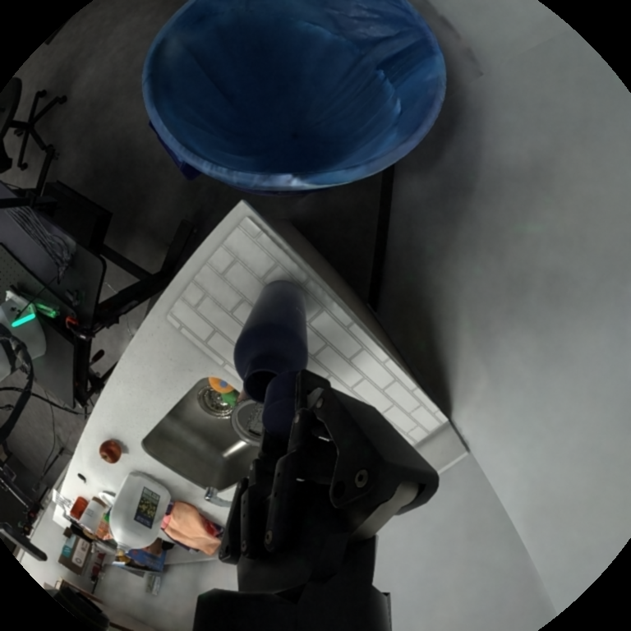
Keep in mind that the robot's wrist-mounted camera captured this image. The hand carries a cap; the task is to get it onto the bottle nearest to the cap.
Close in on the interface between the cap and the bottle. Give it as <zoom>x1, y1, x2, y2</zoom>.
<zoom>220, 300, 390, 470</zoom>
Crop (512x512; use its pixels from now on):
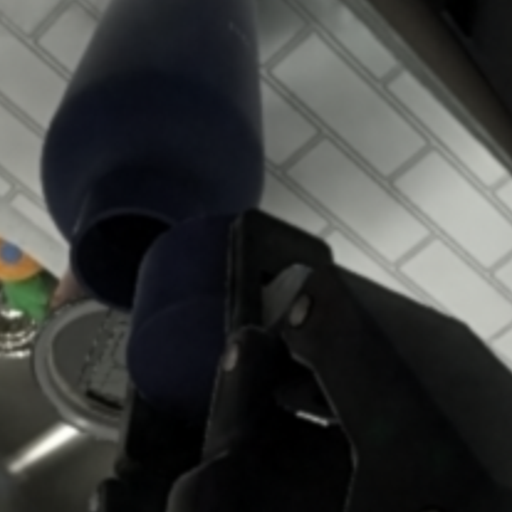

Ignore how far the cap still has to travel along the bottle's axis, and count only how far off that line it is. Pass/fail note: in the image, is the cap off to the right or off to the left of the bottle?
Off to the right

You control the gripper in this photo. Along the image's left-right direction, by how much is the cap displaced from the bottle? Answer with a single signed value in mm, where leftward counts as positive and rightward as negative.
-23.9 mm

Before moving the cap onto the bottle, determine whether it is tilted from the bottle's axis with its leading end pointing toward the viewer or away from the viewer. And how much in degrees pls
Toward, 3 degrees

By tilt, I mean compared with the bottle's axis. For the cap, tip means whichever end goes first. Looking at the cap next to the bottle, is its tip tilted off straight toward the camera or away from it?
Its tip is tilted off toward the camera.

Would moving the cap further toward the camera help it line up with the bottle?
No

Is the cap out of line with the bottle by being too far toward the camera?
Yes
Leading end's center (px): (231, 283)
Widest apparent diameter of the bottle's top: 135 px
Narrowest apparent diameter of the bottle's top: 106 px
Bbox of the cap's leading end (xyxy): [139, 210, 322, 346]
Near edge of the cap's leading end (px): (241, 211)
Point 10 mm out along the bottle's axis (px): (131, 286)
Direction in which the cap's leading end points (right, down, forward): [-0.03, -0.42, 0.91]
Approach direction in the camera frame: [-0.06, -0.36, 0.93]
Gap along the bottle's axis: 25.6 mm
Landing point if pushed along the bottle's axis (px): (231, 222)
